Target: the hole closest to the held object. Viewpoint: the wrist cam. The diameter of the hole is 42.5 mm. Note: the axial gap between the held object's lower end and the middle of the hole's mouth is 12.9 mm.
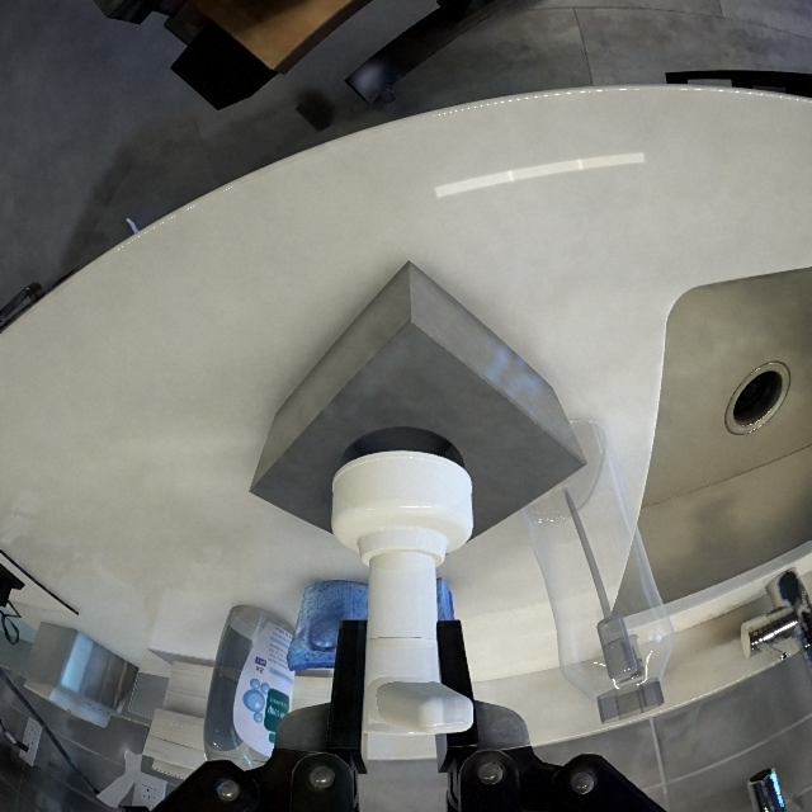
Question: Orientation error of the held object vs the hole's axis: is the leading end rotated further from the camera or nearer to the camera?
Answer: nearer

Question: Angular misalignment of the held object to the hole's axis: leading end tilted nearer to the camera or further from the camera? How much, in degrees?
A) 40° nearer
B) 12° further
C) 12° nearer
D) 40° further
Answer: C

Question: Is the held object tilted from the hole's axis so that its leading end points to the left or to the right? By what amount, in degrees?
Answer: right, 1°

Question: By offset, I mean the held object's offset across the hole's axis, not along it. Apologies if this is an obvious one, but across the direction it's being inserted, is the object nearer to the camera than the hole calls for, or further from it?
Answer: nearer
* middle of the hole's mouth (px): (401, 474)
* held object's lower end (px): (402, 488)
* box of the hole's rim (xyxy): [339, 426, 464, 512]
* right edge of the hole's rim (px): (464, 473)
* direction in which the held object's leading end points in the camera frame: [0.00, -0.77, 0.64]
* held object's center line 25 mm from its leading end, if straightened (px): (402, 559)
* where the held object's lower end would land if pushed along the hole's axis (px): (402, 458)
